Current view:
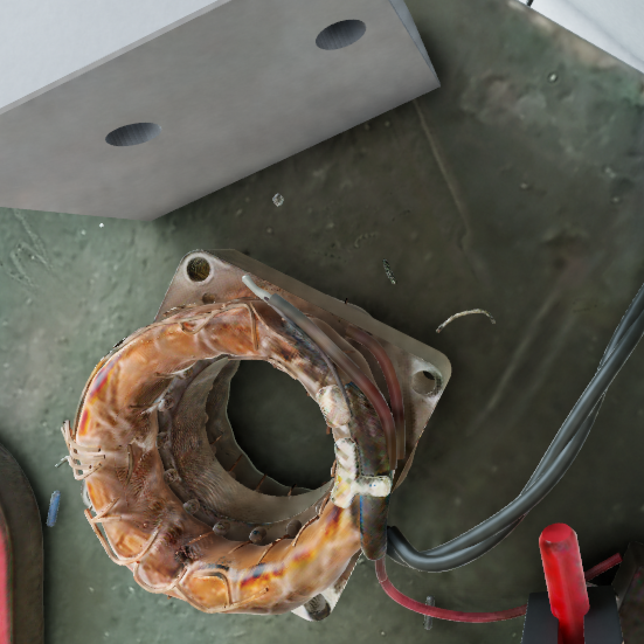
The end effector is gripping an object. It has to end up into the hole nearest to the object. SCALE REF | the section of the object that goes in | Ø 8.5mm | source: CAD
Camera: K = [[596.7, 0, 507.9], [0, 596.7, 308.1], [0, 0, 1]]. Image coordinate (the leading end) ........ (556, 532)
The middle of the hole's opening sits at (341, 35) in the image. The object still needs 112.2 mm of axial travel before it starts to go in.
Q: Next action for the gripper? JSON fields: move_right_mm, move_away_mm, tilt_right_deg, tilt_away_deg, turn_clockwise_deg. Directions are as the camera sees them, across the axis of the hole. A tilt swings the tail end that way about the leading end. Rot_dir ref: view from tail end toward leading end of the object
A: {"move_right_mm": 0.0, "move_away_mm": 0.1, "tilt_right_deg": 11, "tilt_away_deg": -12, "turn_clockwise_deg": 0}
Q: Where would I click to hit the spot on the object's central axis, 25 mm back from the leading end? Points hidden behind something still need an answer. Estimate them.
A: (575, 629)
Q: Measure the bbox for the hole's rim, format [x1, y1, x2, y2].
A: [315, 19, 366, 49]
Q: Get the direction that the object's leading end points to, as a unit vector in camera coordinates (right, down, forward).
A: [-0.19, -0.95, -0.24]
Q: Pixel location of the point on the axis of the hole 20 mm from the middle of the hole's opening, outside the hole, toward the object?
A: (381, 127)
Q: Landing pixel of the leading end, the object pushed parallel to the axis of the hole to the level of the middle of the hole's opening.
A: (340, 34)
